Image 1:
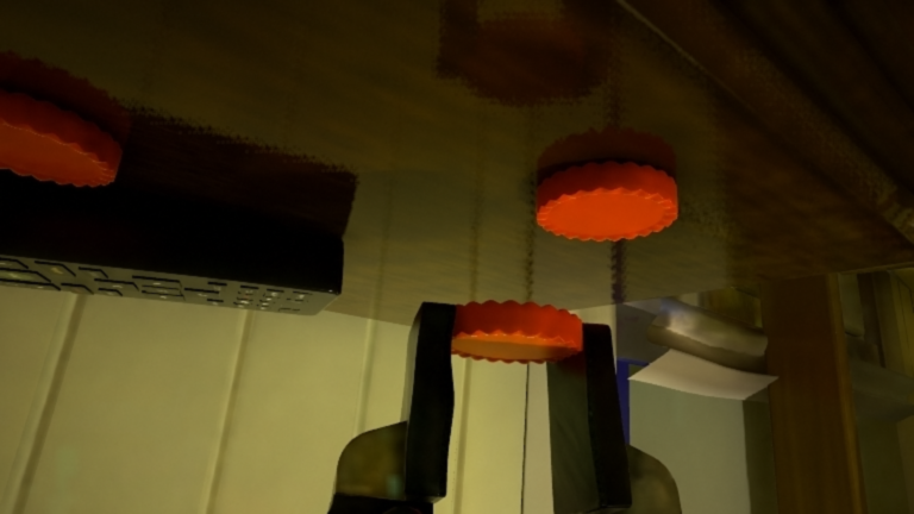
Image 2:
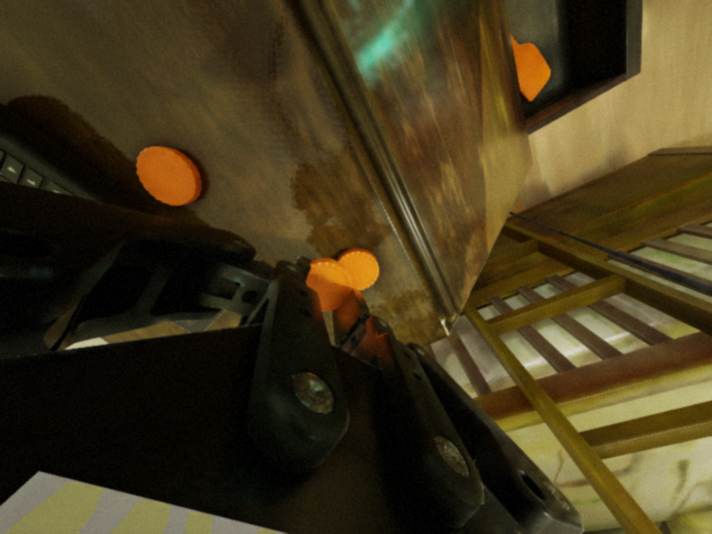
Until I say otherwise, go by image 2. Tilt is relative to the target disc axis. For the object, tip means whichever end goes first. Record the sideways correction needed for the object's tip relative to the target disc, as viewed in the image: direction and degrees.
Right, 2°
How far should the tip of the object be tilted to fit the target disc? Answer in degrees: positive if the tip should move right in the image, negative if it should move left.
+2°
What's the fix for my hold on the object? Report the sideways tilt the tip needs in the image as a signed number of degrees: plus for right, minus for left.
2°
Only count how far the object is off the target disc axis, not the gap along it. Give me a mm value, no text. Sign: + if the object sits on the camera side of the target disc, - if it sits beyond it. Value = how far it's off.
4.1
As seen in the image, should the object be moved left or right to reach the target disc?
Right
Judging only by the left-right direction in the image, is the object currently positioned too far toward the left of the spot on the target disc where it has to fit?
Yes
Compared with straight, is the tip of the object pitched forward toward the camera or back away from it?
The tip is pitched back away from the camera.
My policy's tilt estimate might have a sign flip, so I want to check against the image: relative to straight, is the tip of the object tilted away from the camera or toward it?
The tip is tilted away from the camera.
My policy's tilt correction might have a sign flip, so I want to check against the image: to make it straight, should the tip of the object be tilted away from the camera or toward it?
The tip should be tilted toward the camera.
